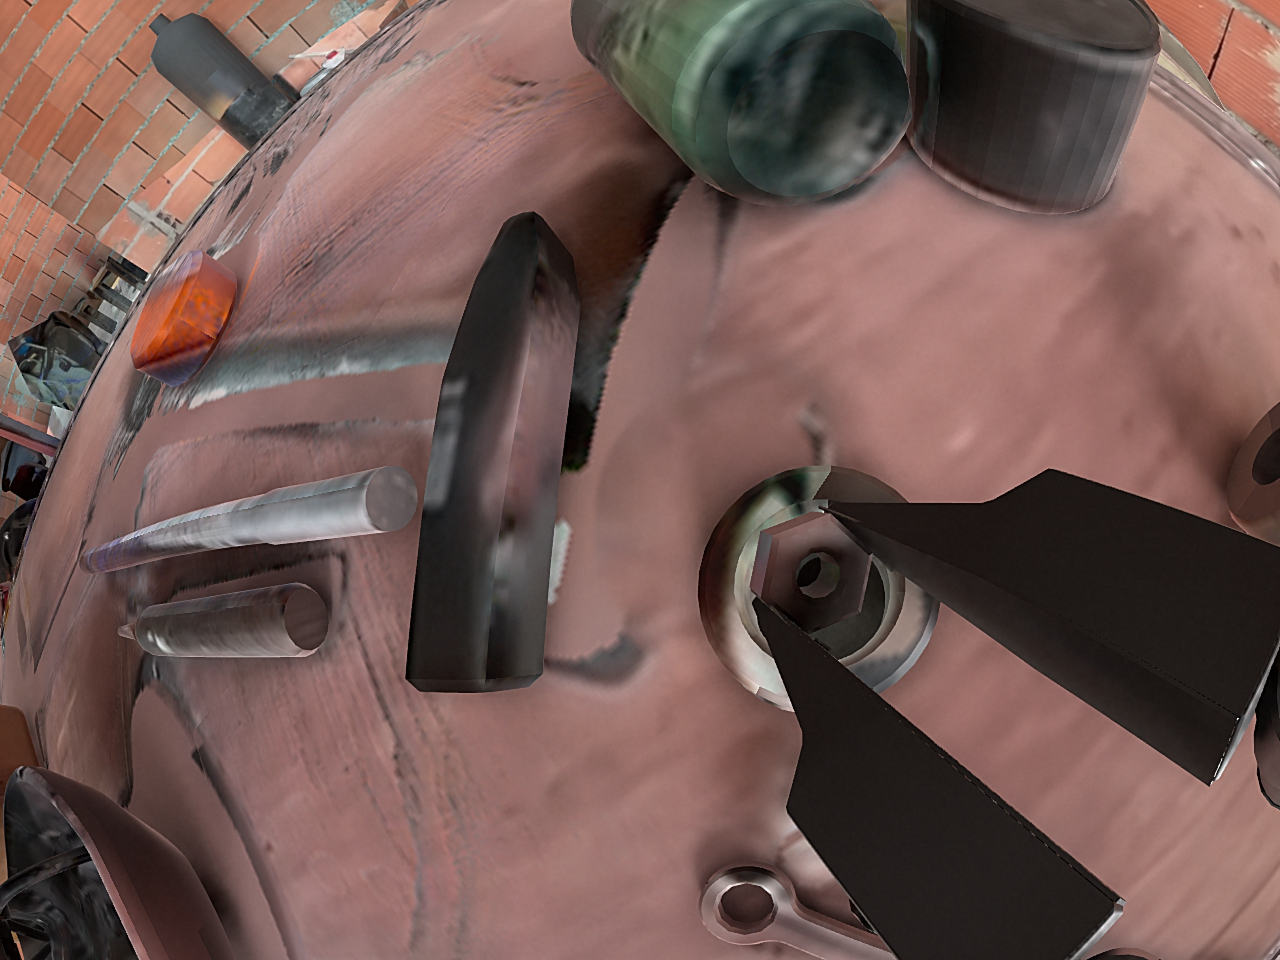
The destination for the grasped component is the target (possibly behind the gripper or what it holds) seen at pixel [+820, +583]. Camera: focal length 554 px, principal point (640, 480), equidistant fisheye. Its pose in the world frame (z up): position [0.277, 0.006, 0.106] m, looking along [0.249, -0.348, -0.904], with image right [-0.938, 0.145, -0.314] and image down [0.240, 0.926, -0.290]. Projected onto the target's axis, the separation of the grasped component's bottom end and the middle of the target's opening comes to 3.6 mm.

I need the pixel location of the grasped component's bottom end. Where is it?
(800, 566)
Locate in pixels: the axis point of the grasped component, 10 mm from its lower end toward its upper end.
(820, 576)
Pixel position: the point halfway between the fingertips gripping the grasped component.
(787, 555)
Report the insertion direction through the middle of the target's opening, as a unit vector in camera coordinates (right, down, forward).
[0.31, 0.29, 0.90]
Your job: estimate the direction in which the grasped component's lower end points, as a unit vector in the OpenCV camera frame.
[0.03, 0.03, 1.00]
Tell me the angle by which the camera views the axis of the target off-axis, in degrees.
6°
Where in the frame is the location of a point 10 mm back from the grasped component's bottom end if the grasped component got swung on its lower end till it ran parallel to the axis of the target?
(797, 554)
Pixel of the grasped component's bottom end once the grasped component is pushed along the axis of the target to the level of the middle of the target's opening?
(800, 569)
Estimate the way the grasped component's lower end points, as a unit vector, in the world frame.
[0.23, -0.32, -0.92]
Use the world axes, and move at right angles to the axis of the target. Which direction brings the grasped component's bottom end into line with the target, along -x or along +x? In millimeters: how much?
-x, 2.4 mm
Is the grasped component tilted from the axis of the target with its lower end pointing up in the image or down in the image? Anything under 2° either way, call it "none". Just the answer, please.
up
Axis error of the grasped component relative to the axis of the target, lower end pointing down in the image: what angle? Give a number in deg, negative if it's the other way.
-16
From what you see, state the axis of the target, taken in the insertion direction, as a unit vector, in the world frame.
[0.00, 0.00, -1.00]
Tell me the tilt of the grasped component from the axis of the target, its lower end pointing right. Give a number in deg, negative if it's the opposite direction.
-16
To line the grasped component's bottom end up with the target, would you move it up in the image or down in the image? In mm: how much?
down, 2.4 mm
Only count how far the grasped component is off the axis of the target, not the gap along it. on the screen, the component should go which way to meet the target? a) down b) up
a
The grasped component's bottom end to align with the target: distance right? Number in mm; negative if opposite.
2.8
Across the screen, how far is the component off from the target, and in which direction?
2.8 mm to the left
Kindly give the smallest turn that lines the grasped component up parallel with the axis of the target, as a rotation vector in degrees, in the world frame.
[19, 14, 0]
